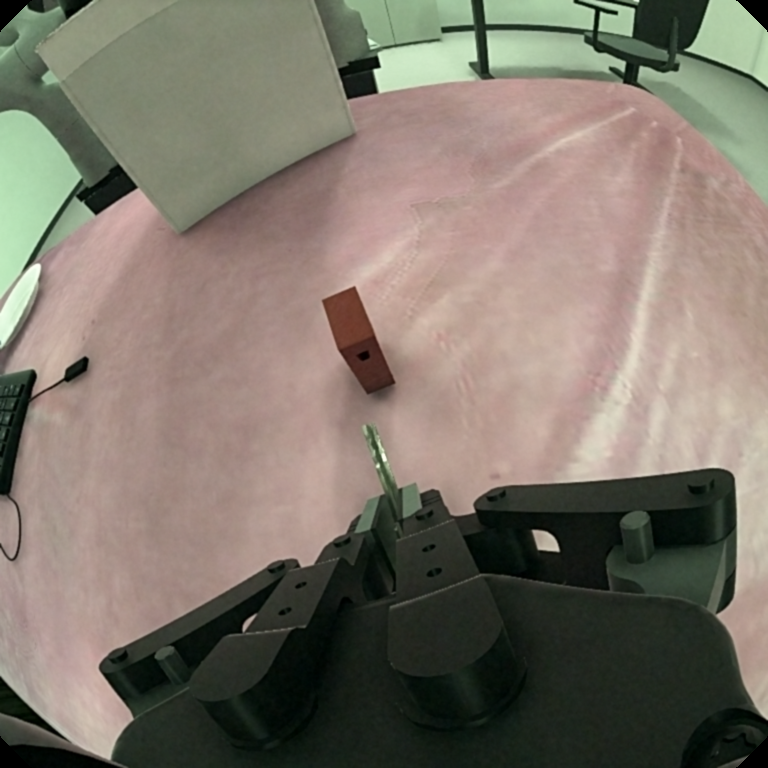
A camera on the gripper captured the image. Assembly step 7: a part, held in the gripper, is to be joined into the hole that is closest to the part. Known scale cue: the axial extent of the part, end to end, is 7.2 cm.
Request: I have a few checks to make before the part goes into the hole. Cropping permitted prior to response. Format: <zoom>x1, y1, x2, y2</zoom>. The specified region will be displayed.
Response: <zoom>200, 250, 440, 490</zoom>
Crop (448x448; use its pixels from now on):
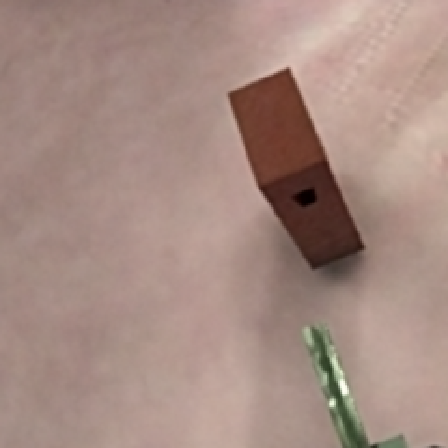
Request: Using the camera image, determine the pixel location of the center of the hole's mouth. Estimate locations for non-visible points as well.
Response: (306, 198)
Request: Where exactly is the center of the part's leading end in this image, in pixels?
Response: (314, 325)
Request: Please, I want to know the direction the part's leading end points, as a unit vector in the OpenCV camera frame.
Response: [-0.33, -0.87, 0.35]
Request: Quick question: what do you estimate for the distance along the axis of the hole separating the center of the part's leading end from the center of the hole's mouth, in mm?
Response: 31.6
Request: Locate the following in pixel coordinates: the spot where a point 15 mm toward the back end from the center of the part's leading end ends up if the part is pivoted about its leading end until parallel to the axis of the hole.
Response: (337, 390)
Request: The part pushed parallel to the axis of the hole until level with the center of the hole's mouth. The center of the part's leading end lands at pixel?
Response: (272, 203)
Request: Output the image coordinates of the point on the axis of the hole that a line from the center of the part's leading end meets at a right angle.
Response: (350, 317)
